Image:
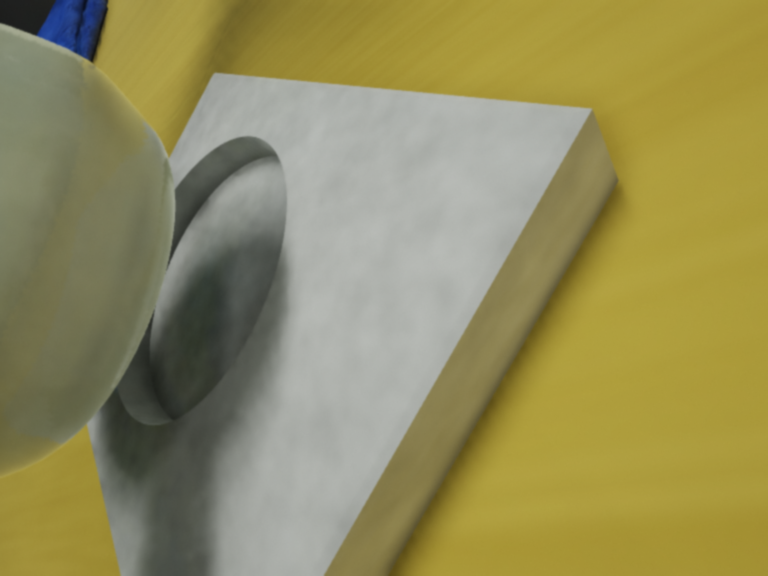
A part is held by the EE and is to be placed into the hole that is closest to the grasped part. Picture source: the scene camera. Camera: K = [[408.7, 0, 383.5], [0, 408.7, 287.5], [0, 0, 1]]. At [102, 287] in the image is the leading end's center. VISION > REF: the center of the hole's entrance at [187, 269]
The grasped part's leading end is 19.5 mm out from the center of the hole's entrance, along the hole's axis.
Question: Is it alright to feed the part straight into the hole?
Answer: Not yet. Shift the part 10.8 mm up in the image and 7.0 mm away from the camera. Then slide it straight in.
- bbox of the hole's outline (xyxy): [114, 136, 286, 423]
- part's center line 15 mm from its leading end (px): [20, 267]
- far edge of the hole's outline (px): [137, 257]
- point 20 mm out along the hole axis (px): [109, 241]
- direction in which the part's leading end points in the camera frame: [0.59, 0.28, 0.76]
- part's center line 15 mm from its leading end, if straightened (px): [20, 265]
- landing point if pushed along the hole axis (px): [184, 309]
